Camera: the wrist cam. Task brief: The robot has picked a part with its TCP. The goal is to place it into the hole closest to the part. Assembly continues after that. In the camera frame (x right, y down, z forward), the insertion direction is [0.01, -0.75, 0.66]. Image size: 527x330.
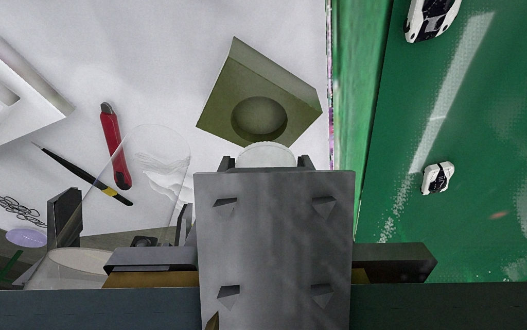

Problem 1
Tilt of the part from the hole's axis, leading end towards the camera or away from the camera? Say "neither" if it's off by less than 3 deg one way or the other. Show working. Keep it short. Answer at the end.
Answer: Leading end at (265, 163)
10 mm back along its center line: (266, 175)
If it were straight, that would be at (265, 175)
The difference has a component of 0.2 px towards the camera
At about 1.02 px/mm, that's 0.2 / 1.02 = 0.2 mm
Its back end leans asin(0.2 / 10) = 1° that way, so its leading end points away from the camera
Answer: neither

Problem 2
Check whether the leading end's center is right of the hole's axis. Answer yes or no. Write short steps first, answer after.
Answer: Leading end at (265, 163), hole at (259, 122)
Gap along the axis ≈ 36.7 mm
Pushed straight in, it lands at (266, 127)
Its miss has a component of 7.1 px right
Scale that way ≈ 1.33 px/mm
Offset = 7.1 / 1.33 = 5.3 mm
Answer: yes

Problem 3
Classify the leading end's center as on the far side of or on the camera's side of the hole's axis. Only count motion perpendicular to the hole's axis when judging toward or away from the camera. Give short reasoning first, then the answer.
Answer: Leading end at (265, 163), hole at (259, 122)
Gap along the axis ≈ 36.7 mm
Pushed straight in, it lands at (266, 127)
Its miss has a component of 5.4 px away from the camera
Scale that way ≈ 1.07 px/mm
Offset = 5.4 / 1.07 = 5.0 mm
Answer: far side
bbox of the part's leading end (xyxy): [236, 141, 295, 181]
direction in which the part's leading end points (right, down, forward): [-0.01, -0.74, 0.67]
